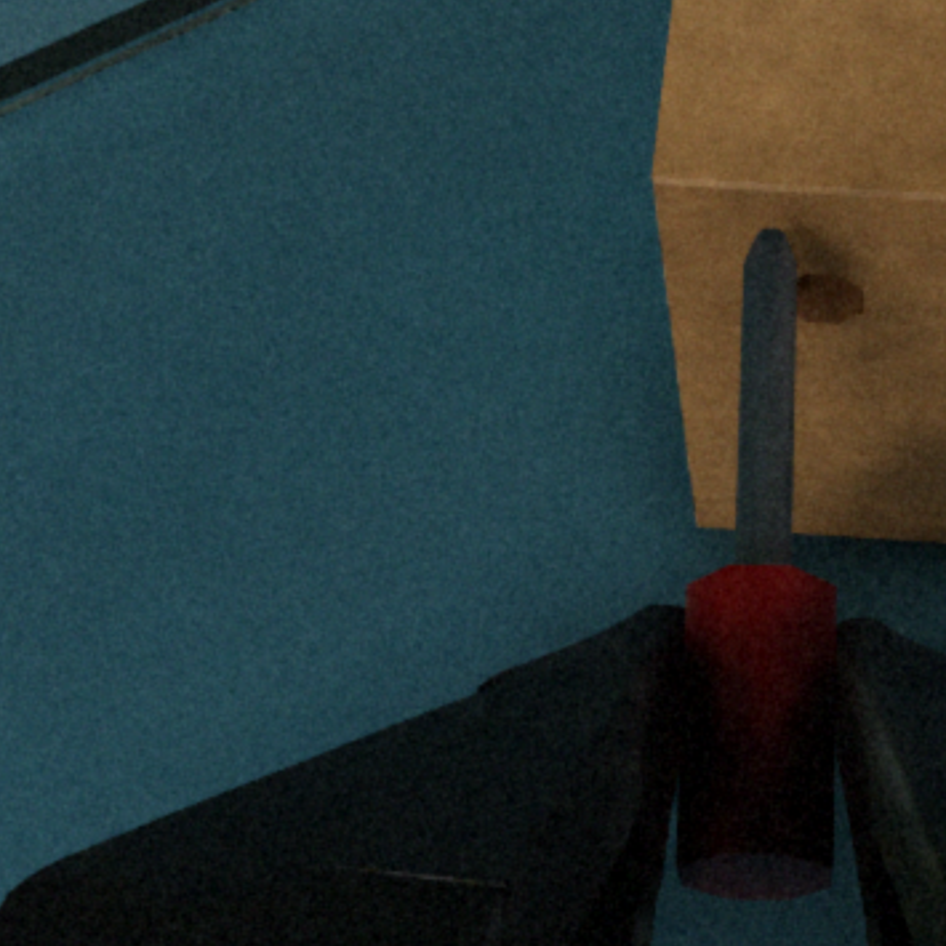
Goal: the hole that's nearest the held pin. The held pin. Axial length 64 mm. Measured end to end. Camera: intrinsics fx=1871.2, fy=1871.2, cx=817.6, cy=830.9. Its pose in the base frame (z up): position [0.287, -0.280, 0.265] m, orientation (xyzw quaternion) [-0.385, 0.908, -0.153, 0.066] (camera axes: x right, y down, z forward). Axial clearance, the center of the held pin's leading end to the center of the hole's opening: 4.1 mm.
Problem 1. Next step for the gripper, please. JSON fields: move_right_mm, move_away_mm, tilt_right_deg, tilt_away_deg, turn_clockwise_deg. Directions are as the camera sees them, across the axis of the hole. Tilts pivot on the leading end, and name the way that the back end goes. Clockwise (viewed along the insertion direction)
{"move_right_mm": 5.7, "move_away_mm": 15.5, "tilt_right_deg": -3, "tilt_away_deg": 0, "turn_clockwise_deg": 0}
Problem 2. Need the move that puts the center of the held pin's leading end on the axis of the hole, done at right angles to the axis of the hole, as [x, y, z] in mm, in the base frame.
[-3.5, -3.1, -15.8]
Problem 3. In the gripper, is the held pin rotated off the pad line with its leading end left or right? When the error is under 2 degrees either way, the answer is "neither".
neither
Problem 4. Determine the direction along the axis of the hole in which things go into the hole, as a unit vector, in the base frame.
[0.67, -0.74, 0.00]
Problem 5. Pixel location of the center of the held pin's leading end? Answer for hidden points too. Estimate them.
(771, 234)
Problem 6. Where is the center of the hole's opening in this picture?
(823, 299)
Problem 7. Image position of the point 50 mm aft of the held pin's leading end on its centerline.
(759, 723)
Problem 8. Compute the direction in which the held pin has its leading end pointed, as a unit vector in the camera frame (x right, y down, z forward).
[0.01, -0.94, 0.33]
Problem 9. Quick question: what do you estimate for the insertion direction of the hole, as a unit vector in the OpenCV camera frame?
[0.07, -0.94, 0.33]
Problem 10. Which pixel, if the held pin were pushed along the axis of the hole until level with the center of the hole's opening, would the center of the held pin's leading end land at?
(774, 197)
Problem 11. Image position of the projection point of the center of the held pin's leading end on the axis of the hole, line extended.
(820, 333)
